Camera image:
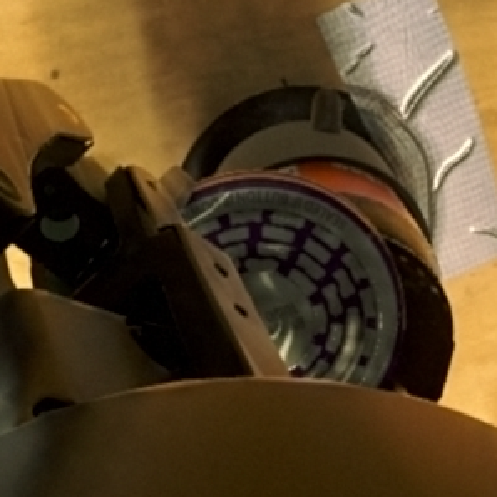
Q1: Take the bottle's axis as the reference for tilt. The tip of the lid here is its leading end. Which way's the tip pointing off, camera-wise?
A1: Away from the camera.

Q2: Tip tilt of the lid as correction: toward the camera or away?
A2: As correction, the tip should be tilted 6° toward the camera.

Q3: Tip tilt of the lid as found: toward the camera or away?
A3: As found, the tip is tilted 6° away from the camera.

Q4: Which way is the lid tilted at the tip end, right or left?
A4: Left

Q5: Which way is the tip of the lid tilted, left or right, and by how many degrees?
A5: Left, 2 degrees

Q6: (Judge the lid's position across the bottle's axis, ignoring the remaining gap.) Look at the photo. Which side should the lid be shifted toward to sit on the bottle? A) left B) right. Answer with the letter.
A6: B

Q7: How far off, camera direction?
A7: 22.4 mm too close to the camera.

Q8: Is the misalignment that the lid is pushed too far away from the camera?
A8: No
